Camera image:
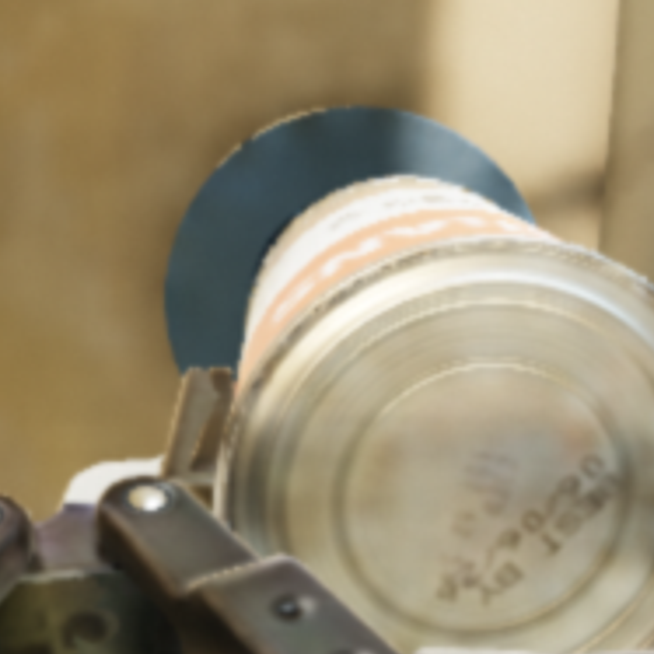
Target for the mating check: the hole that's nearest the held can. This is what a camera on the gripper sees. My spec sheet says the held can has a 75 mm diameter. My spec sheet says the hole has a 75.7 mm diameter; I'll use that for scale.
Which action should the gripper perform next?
Move the held can 12 mm toward the bottom of the picture. Then push it straight in.
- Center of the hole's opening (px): (360, 302)
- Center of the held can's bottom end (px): (403, 333)
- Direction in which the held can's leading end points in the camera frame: [-0.03, -0.26, 0.97]
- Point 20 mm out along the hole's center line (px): (365, 314)
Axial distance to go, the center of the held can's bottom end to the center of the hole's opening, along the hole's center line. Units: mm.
Can't tell exactly from nearly end-on: roughly 82 to 118 mm. A side view would settle it.
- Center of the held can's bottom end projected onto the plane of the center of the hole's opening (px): (361, 267)
